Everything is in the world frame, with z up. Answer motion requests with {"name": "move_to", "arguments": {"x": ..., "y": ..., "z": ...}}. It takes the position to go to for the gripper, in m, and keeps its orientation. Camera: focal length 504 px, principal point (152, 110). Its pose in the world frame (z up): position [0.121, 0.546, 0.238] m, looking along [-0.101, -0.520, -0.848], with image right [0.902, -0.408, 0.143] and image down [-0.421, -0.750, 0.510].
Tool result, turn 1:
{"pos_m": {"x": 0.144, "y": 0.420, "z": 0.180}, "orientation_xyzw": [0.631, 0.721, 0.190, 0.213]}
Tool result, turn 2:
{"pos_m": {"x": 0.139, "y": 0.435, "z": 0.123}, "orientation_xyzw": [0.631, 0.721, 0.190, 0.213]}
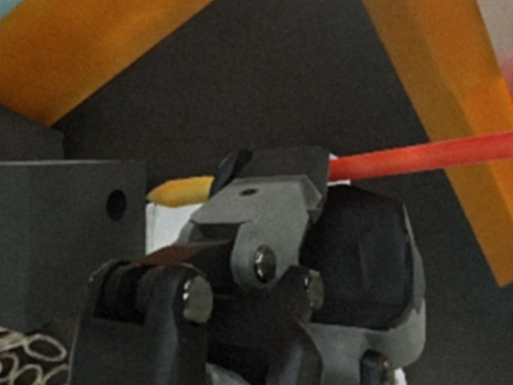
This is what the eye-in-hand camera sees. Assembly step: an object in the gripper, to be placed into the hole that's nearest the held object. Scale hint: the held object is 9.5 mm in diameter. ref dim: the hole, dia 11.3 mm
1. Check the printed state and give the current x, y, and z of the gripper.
{"x": 0.139, "y": 0.435, "z": 0.123}
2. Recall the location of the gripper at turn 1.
{"x": 0.144, "y": 0.420, "z": 0.180}
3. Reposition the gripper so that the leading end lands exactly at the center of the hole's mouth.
{"name": "move_to", "arguments": {"x": 0.129, "y": 0.440, "z": 0.126}}
